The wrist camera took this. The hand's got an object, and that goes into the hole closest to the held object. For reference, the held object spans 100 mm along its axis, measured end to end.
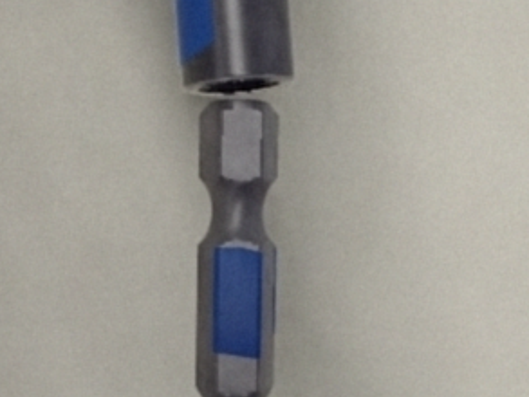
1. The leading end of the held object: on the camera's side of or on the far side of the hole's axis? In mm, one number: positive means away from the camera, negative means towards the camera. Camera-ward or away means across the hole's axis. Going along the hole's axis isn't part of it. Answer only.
-2
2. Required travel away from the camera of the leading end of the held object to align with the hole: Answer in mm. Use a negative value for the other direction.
2
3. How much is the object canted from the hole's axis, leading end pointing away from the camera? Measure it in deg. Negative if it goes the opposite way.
0
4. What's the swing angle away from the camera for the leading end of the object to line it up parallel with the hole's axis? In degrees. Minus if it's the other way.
0
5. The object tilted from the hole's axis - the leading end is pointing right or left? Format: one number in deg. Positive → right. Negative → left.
5
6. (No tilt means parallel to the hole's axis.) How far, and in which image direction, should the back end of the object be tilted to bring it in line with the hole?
5° to the right
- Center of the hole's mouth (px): (238, 87)
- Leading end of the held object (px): (239, 101)
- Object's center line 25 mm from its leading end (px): (234, 381)
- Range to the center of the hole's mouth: 10.7 cm
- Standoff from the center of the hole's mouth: 2 mm
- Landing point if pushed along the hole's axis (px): (238, 84)
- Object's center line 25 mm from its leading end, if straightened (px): (260, 381)
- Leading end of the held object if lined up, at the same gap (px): (240, 104)
